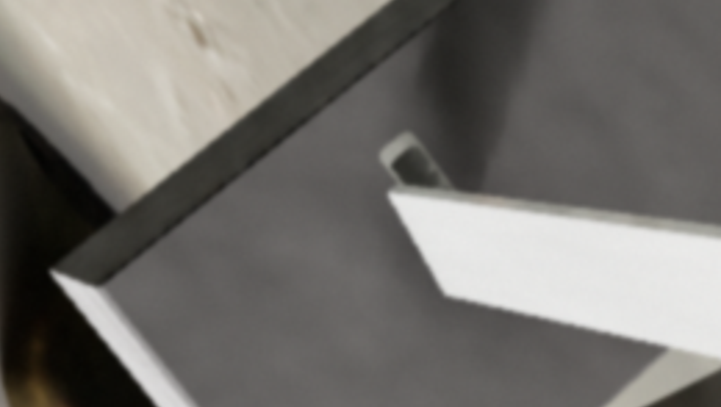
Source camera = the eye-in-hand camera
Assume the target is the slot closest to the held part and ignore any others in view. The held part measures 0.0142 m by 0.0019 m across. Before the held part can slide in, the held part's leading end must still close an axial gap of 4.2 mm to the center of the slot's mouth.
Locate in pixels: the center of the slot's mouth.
x=443, y=208

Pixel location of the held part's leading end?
x=423, y=239

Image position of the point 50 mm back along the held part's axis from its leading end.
x=610, y=273

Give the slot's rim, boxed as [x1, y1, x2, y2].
[388, 142, 497, 273]

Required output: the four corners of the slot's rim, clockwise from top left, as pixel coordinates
x=388, y=164, x=414, y=142, x=497, y=251, x=471, y=273

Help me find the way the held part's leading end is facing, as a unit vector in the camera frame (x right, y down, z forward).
[-0.44, 0.03, 0.90]

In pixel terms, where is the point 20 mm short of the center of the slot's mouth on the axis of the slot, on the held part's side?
x=495, y=213

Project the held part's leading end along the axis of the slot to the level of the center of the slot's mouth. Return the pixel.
x=413, y=238

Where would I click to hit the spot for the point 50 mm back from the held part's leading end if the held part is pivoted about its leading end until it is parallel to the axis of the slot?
x=566, y=261

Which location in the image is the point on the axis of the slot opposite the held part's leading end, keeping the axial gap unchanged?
x=453, y=209

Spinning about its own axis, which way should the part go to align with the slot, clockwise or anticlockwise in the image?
It should go anticlockwise.

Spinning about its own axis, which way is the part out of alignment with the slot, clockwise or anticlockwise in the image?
It's out clockwise.

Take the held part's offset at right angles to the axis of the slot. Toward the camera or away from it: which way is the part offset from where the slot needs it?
Toward

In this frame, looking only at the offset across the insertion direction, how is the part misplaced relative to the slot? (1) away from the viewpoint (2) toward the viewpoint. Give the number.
2

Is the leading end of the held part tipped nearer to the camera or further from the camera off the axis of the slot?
Nearer

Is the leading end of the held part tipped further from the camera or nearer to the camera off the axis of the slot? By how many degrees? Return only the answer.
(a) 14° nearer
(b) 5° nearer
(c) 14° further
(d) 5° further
b
